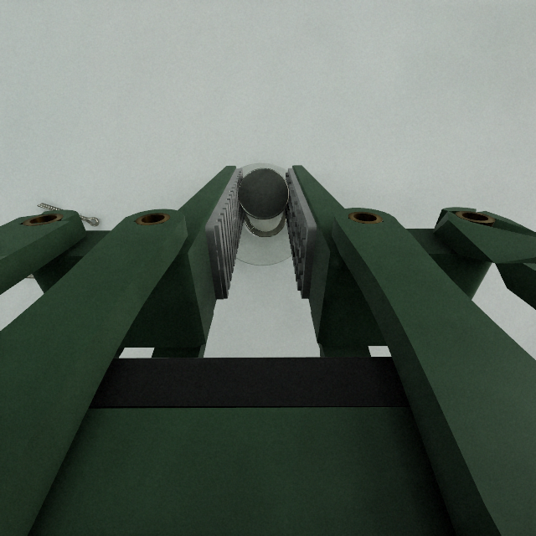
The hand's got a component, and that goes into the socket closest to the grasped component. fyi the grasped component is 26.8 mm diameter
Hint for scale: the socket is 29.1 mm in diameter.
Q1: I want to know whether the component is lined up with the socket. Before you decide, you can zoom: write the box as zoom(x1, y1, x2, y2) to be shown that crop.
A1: zoom(220, 160, 320, 260)
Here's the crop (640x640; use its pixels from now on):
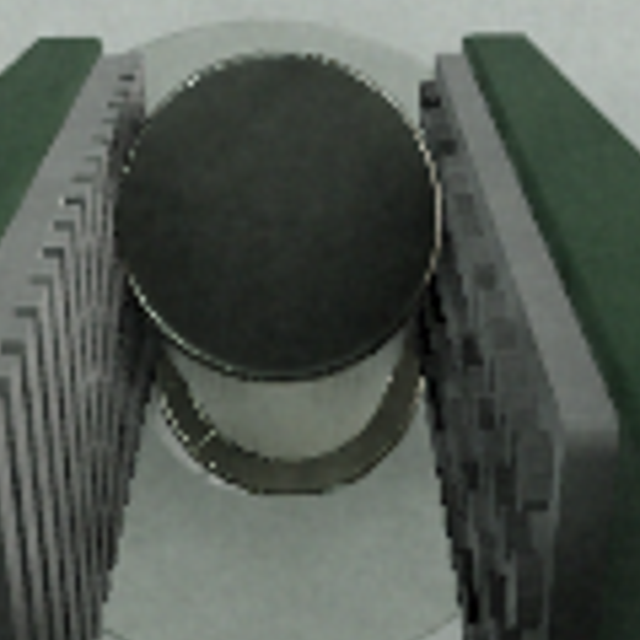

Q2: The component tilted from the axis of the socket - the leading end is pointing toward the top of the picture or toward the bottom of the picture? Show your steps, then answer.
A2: Leading end at (289, 363)
50 mm back along its center line: (282, 266)
If it were straight, that would be at (293, 368)
The difference has a component of 101.7 px toward the top of the picture
At about 14.98 px/mm, that's 101.7 / 14.98 = 6.8 mm
Its rear end leans asin(6.8 / 50) = 8° that way, so its leading end points toward the bottom of the picture
=> down

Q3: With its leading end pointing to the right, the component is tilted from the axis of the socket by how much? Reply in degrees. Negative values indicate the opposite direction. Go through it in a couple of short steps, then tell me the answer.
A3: Leading end at (289, 363)
50 mm back along its center line: (282, 266)
If it were straight, that would be at (293, 368)
The difference has a component of 10.9 px to the left
At about 14.59 px/mm, that's 10.9 / 14.59 = 0.7 mm
Its rear end leans asin(0.7 / 50) = 1° that way, so its leading end points to the right
=> +1

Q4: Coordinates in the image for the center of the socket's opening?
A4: (268, 362)

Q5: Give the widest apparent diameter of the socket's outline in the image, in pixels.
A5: 269 px

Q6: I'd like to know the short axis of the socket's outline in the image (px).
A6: 262 px

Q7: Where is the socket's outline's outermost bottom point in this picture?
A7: (269, 495)

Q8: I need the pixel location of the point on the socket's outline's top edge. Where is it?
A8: (268, 225)

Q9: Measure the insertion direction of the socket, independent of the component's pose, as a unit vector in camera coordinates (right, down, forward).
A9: [-0.02, -0.21, 0.98]

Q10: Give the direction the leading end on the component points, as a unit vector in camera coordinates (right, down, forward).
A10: [0.00, -0.07, 1.00]

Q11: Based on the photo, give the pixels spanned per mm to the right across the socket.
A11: 9.1

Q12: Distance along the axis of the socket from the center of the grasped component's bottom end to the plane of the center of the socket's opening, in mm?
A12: Can't tell exactly from nearly end-on: about 14 to 33 mm. A look from the side would settle it.

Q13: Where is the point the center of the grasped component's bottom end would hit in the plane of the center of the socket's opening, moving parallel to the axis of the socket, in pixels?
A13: (289, 362)
